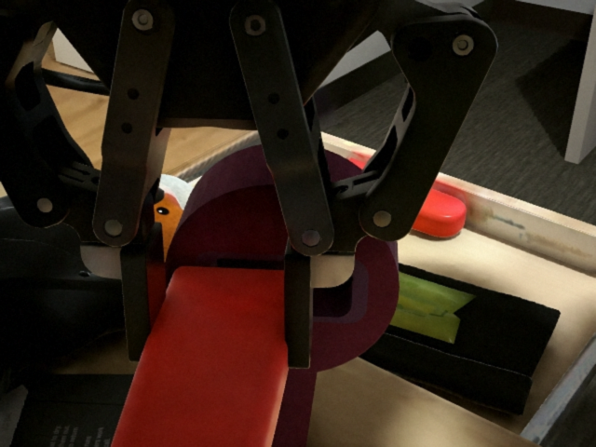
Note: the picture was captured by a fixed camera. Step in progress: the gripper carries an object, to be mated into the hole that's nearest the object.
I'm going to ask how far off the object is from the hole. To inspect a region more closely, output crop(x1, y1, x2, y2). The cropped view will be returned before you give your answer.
crop(0, 77, 370, 447)
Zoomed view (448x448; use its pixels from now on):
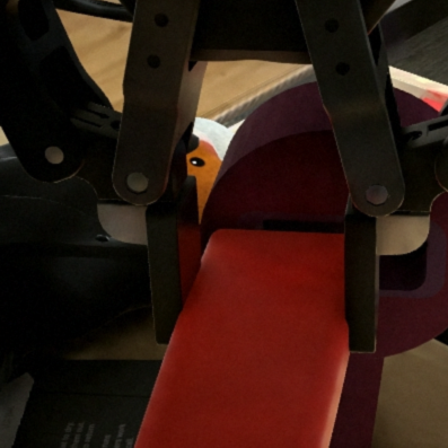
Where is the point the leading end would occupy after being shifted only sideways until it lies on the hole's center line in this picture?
[339, 259]
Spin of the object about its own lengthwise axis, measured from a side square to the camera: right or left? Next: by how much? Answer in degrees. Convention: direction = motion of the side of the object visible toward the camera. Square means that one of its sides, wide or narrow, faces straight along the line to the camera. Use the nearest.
16° left
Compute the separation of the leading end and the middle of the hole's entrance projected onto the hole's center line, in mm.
2
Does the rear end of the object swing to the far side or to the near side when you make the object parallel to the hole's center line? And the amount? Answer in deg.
8° to the far side
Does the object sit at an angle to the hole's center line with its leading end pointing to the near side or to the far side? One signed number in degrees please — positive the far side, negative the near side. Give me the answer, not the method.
8
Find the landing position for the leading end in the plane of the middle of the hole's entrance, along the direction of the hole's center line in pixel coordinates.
[288, 254]
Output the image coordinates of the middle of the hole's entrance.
[340, 255]
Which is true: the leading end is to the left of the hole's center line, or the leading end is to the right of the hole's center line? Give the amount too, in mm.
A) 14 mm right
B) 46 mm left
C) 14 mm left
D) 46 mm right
C
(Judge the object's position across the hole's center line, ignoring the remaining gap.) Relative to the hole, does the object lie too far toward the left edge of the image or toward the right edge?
It lies too far toward the left edge.
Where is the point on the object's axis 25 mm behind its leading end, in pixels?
[272, 306]
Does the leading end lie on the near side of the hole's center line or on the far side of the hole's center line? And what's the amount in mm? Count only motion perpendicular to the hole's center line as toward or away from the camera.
3 mm to the far side
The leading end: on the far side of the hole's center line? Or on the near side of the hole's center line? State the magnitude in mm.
3 mm to the far side
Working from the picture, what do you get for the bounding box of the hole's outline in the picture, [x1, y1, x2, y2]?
[253, 219, 427, 290]
